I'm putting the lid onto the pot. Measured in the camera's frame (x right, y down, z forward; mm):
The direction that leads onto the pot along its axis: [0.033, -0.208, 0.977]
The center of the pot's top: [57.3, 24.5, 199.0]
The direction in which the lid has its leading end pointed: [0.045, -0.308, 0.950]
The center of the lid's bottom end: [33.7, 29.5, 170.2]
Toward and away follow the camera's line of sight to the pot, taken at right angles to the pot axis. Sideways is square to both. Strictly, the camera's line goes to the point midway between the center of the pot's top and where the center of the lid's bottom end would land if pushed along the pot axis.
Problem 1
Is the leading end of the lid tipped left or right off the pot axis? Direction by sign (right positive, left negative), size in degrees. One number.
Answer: +4

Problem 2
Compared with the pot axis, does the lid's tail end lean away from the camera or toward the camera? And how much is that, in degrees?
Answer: away, 5°

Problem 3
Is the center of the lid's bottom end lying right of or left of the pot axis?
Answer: left

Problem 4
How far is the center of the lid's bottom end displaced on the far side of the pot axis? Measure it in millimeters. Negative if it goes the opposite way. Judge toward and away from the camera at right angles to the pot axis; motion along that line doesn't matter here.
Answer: -12.7
